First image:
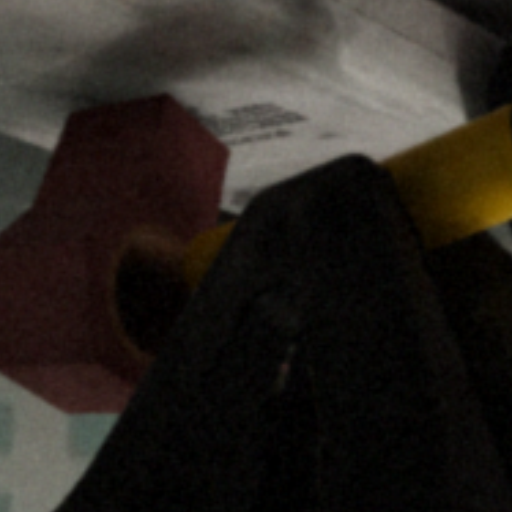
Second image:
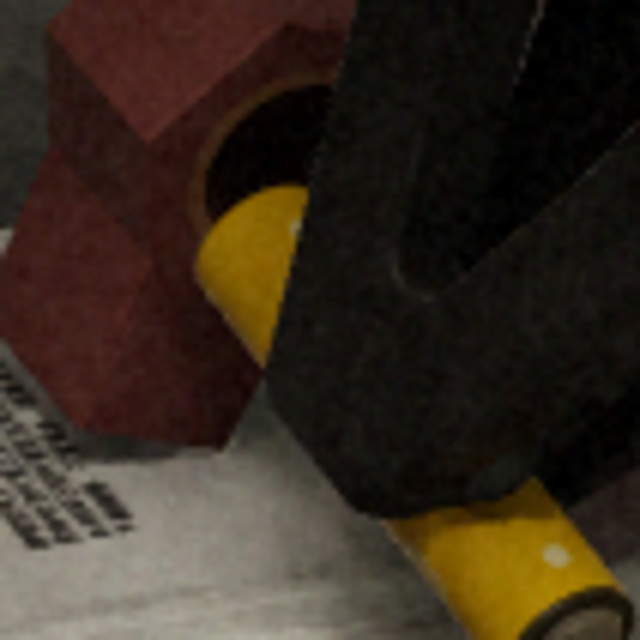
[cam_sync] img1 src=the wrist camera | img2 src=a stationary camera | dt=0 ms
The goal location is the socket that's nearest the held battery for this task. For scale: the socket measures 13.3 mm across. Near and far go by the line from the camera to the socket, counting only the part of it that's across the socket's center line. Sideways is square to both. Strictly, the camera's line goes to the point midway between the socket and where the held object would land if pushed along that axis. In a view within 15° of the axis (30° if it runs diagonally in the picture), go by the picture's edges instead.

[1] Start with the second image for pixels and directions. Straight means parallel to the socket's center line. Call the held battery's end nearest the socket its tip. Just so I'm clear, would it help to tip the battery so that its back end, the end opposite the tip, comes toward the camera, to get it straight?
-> Yes
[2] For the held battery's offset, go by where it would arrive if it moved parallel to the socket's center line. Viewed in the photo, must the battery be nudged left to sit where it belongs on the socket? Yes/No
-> No
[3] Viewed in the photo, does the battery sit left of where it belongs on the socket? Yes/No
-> Yes
